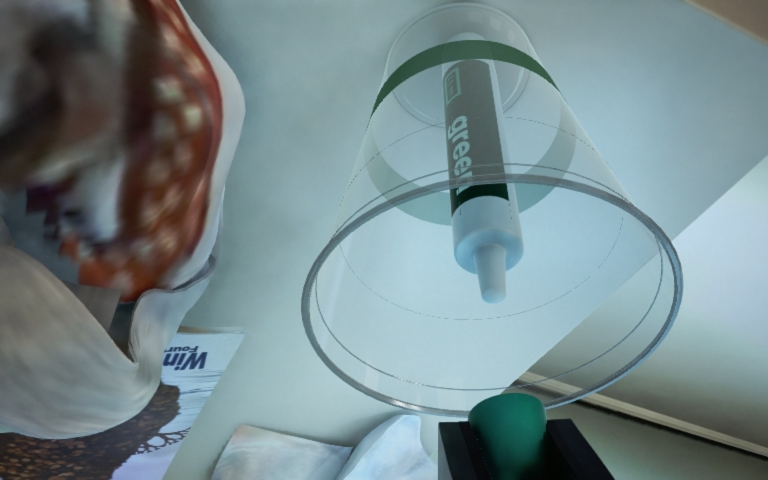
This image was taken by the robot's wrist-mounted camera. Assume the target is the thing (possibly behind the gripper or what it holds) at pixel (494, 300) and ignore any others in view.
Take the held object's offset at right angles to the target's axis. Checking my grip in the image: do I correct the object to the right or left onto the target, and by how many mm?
Right, 1 mm

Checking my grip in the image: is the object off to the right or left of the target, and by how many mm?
Left, 1 mm

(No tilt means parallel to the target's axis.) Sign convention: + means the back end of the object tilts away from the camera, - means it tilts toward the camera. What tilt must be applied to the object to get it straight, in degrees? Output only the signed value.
-1.8

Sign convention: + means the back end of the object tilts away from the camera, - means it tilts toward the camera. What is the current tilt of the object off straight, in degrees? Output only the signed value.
+1.8

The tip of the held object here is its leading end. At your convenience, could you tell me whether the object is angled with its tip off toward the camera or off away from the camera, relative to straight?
Toward

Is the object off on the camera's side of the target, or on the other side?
the other side

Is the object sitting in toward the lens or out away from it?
out
